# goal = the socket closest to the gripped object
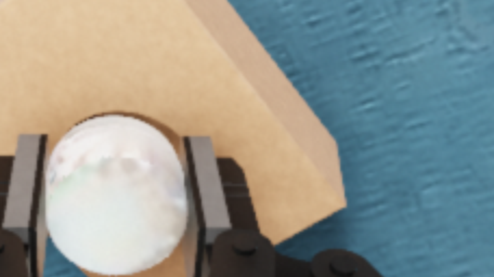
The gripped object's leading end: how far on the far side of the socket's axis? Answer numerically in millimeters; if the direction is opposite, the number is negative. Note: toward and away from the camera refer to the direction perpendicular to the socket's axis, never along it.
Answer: -8
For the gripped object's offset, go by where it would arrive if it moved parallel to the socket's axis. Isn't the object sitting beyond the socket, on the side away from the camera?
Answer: No
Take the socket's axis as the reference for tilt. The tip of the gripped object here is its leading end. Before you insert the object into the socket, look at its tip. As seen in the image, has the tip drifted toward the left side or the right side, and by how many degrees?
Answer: The left side, 10 degrees
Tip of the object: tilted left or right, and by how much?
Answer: Left by 10°
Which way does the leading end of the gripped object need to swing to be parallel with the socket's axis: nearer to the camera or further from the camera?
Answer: nearer
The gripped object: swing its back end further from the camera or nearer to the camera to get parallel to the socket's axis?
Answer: further
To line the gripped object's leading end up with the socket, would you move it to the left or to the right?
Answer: right
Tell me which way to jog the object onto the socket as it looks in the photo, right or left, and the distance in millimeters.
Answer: Right, 3 millimeters
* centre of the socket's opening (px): [125, 178]
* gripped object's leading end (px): [114, 175]
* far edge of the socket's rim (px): [107, 236]
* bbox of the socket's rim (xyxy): [52, 111, 199, 239]
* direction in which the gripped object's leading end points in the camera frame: [-0.08, -0.43, 0.90]
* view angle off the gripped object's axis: 28 degrees
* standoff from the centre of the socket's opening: 14 mm
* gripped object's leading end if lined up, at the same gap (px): [117, 207]
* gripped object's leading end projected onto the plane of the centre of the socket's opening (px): [122, 147]
